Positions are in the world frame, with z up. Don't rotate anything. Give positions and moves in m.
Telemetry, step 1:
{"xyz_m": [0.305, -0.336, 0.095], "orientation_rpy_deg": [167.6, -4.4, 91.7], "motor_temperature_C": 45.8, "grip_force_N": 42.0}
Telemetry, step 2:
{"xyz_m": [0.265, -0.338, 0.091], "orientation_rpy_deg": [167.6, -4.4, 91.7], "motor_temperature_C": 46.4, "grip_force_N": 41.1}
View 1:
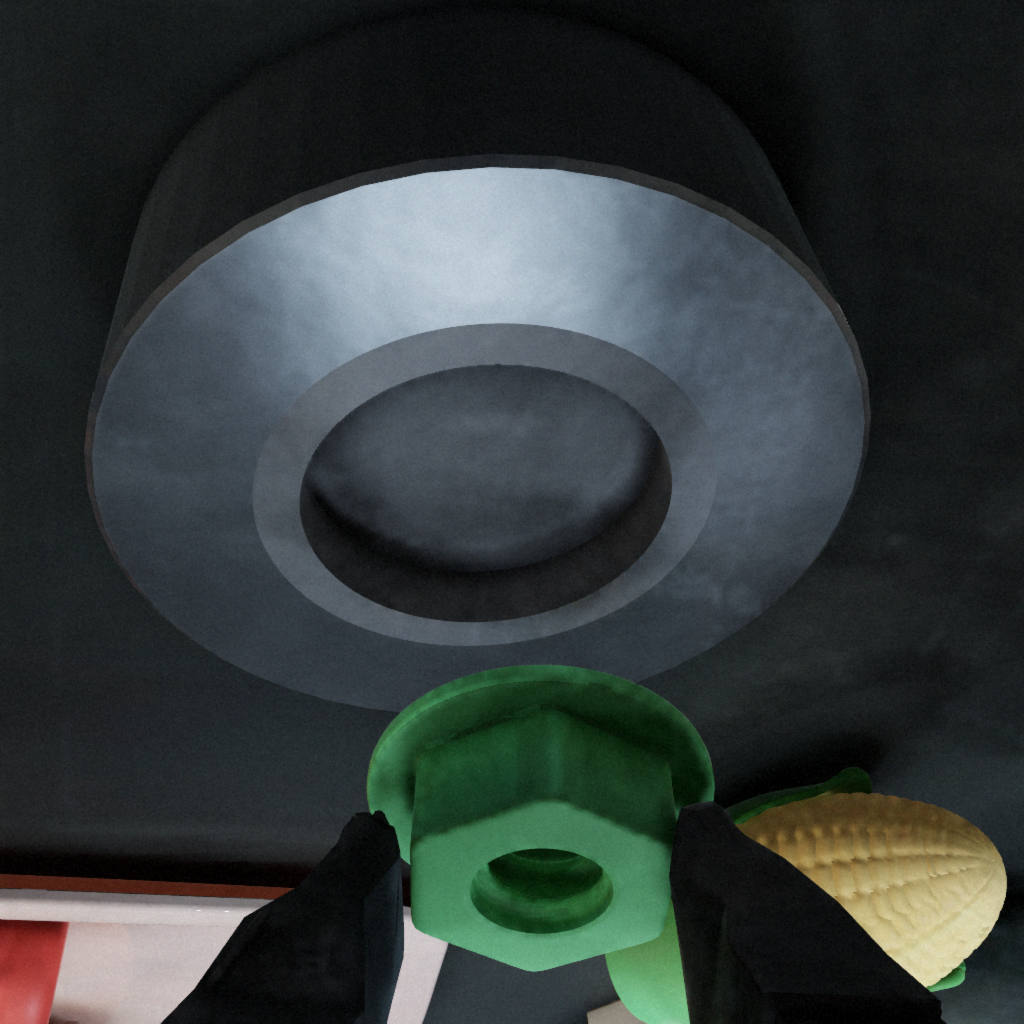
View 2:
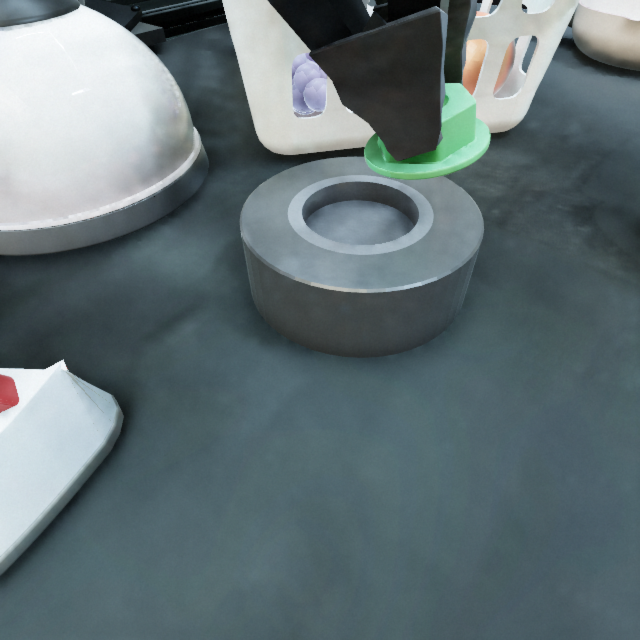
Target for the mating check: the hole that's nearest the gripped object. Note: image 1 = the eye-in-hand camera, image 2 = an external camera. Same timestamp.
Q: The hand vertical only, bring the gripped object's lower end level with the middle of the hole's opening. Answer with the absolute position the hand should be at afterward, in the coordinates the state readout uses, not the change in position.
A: [0.265, -0.338, 0.069]
